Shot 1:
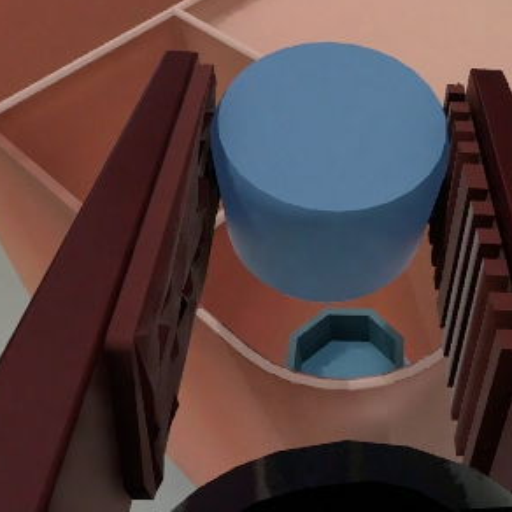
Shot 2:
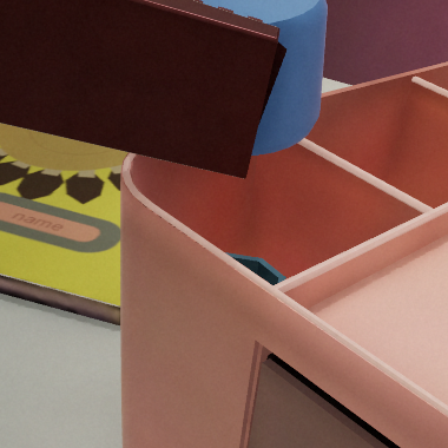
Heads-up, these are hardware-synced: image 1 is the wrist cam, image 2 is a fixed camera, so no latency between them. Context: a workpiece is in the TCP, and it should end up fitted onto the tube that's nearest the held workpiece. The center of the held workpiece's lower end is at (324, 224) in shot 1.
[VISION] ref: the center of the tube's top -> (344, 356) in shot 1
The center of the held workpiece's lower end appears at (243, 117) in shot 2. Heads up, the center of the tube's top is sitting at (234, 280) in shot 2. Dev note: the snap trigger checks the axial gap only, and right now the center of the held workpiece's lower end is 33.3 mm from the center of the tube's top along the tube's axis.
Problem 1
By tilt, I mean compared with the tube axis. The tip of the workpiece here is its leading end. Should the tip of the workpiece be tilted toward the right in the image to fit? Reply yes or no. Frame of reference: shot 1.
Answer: yes
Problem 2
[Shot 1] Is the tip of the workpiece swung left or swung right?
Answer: It's swung left.
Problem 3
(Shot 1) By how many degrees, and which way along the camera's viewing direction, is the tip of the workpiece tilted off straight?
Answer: 8° away from the camera
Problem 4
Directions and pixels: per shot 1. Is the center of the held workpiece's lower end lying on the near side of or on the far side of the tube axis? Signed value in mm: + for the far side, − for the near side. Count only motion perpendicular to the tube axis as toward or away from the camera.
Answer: -0.5
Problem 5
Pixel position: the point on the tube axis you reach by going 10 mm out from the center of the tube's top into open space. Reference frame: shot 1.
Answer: (340, 321)
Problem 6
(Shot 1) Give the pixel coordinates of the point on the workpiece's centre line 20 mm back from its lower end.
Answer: (332, 124)
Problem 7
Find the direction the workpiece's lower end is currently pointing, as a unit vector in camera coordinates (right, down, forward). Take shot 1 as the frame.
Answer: [-0.06, 0.64, 0.77]
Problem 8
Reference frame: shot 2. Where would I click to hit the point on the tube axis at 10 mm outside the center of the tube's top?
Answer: (238, 237)
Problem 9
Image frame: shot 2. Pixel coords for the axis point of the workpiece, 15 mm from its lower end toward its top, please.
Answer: (237, 29)
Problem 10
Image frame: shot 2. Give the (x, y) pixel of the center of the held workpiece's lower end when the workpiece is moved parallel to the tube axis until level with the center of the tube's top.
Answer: (232, 278)
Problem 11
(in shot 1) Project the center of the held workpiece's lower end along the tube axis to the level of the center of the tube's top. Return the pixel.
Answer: (341, 359)
